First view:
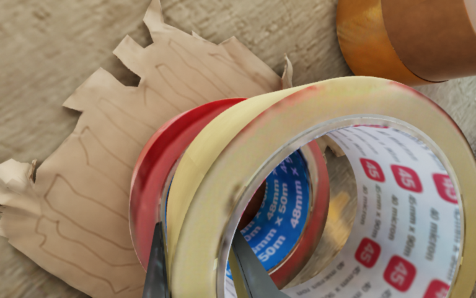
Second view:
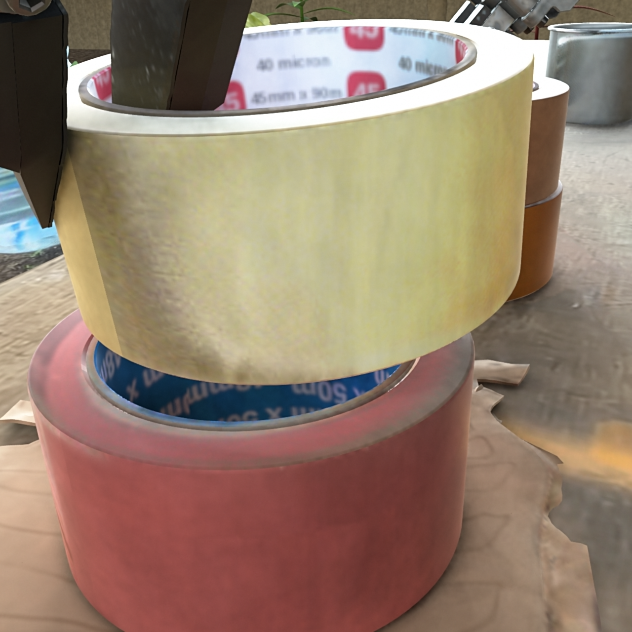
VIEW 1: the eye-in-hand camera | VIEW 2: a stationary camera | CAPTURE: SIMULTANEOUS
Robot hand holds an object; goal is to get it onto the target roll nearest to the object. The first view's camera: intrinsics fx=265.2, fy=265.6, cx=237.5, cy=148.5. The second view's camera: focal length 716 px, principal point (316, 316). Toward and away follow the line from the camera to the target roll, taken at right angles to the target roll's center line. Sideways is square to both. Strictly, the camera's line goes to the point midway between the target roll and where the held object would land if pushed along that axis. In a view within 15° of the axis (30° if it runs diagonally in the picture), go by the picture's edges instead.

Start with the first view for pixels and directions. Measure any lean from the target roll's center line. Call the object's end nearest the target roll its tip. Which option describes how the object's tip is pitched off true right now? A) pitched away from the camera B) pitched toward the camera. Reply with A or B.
A

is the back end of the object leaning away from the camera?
no

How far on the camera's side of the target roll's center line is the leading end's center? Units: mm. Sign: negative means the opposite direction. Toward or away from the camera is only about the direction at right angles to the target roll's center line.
-10

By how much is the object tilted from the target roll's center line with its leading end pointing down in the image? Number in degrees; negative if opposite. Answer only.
-5

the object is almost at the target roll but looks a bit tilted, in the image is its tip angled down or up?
its tip is angled up.
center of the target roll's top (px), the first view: (244, 205)
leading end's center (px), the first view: (285, 208)
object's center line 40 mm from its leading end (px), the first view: (345, 253)
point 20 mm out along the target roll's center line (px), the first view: (263, 218)
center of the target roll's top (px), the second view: (254, 333)
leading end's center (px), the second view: (298, 260)
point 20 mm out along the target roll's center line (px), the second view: (248, 254)
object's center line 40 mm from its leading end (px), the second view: (280, 87)
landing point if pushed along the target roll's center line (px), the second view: (301, 318)
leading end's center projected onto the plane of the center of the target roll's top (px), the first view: (268, 200)
